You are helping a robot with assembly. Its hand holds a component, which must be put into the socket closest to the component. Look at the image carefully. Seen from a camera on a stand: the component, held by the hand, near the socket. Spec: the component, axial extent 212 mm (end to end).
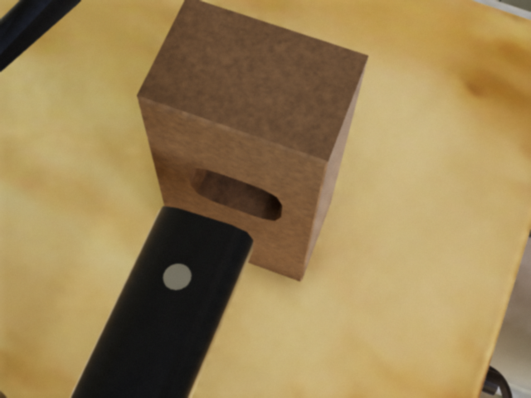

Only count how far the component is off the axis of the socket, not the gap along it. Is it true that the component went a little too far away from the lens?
No
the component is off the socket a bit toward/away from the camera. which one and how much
toward, 9 mm
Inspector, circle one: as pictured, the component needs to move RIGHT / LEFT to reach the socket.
Right
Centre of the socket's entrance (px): (235, 194)
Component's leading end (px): (207, 228)
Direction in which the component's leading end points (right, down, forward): [0.35, -0.86, 0.38]
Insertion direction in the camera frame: [0.35, -0.86, 0.37]
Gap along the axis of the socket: 16 mm
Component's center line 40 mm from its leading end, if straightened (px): (146, 369)
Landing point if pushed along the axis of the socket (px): (228, 179)
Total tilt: 1 degree
